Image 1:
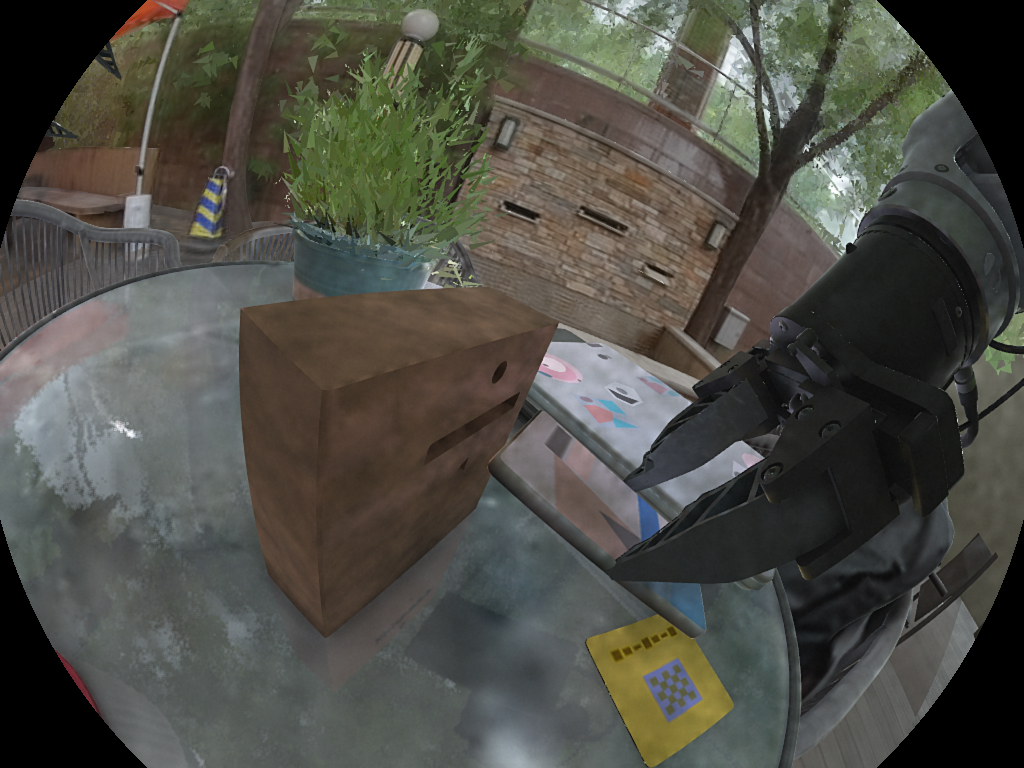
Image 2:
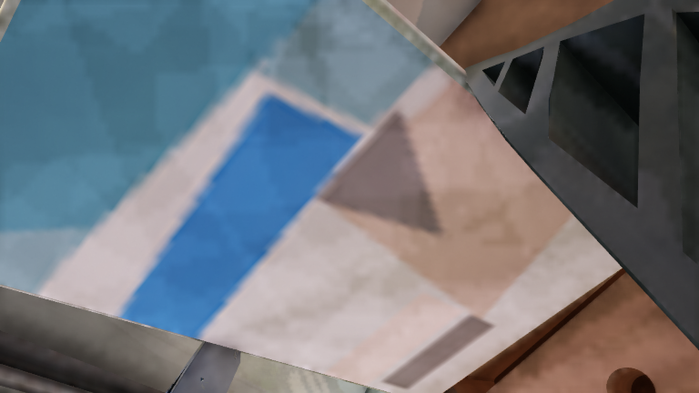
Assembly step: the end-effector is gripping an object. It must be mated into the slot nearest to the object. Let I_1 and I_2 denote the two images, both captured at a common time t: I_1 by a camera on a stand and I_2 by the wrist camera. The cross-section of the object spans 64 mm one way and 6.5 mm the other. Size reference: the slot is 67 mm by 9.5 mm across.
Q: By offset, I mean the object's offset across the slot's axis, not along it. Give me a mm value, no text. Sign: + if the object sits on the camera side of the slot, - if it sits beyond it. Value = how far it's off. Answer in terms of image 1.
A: -3.5
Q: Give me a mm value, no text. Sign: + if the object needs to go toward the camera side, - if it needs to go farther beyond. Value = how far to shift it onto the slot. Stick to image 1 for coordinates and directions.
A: 3.5
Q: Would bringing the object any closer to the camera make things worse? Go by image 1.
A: No
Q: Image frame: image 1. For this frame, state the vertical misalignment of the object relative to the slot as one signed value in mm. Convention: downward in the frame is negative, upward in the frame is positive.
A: +5.1 mm
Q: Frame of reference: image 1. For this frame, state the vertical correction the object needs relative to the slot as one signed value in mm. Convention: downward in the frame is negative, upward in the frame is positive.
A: -5.1 mm
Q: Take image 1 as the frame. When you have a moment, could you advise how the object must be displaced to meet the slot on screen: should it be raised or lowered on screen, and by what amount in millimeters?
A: Lowered, 5.1 mm
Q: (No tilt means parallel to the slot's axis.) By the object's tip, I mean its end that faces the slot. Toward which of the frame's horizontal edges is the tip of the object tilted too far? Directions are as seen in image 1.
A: Toward the top edge
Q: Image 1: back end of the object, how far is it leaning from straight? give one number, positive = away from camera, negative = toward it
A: +12°
